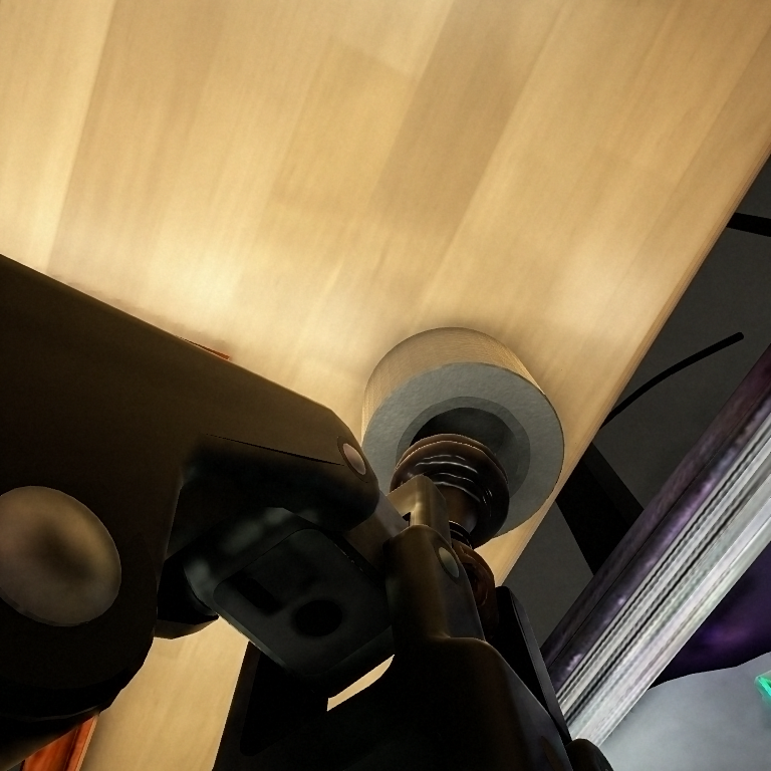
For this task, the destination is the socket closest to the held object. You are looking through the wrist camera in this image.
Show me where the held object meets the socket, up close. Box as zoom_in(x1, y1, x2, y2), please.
zoom_in(290, 300, 540, 550)
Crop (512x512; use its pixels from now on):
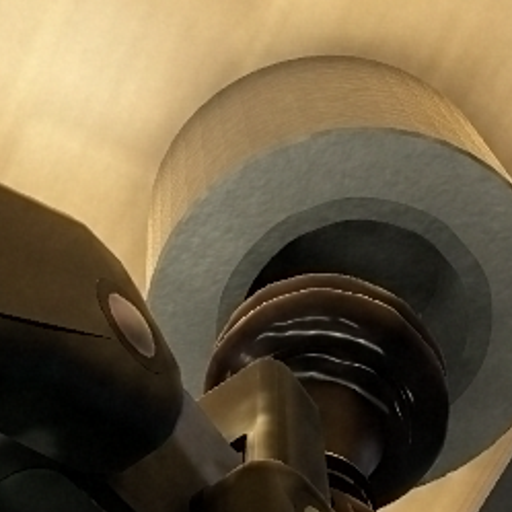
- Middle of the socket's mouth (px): [354, 326]
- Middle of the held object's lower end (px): [328, 377]
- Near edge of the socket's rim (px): [326, 223]
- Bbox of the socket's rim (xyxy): [239, 219, 469, 425]
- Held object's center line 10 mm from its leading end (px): [323, 419]
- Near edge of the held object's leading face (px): [299, 271]
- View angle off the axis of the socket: 29 degrees
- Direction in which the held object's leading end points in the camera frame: [0.15, -0.31, 0.94]
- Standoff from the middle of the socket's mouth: 15.7 mm
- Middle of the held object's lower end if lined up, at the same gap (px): [373, 387]
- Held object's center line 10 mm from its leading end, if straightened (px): [339, 422]
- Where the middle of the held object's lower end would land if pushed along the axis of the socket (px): [313, 317]
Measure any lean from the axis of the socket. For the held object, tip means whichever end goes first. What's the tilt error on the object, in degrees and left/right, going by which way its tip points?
9° right
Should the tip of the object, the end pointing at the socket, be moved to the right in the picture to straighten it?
No
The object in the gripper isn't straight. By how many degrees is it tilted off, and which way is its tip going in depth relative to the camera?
5°, tip away from the camera
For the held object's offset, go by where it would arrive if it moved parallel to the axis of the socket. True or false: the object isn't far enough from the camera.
True
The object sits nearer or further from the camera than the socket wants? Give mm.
Nearer, 2.9 mm.
